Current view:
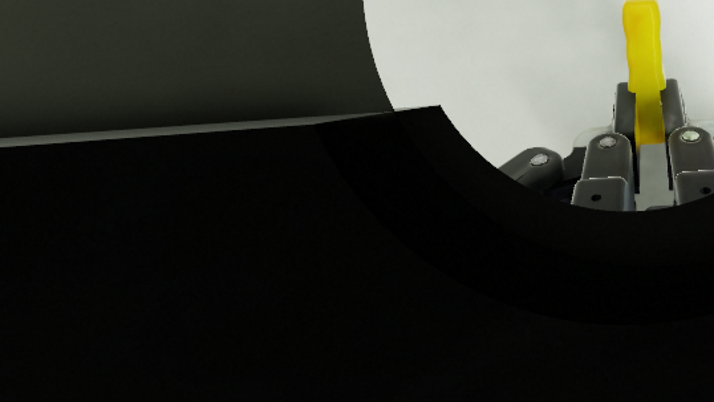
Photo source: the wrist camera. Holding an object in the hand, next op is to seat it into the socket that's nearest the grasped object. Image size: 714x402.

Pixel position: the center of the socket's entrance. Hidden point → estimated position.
x=665, y=219
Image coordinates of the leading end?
x=651, y=138
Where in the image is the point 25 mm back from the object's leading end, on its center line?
x=646, y=76
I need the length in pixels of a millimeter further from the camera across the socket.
1.8
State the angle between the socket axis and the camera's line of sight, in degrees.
48
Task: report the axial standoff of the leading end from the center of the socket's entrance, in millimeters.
34.5
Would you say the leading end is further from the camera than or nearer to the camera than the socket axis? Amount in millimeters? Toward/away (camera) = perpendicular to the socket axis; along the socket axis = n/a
3.5 mm further
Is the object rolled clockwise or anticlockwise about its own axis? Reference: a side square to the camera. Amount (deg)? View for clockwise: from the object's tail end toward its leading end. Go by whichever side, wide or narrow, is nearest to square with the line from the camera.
4° clockwise
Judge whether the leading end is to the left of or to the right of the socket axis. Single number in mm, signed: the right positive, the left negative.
-2.5
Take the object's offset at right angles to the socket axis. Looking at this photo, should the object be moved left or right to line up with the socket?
It should be moved right.
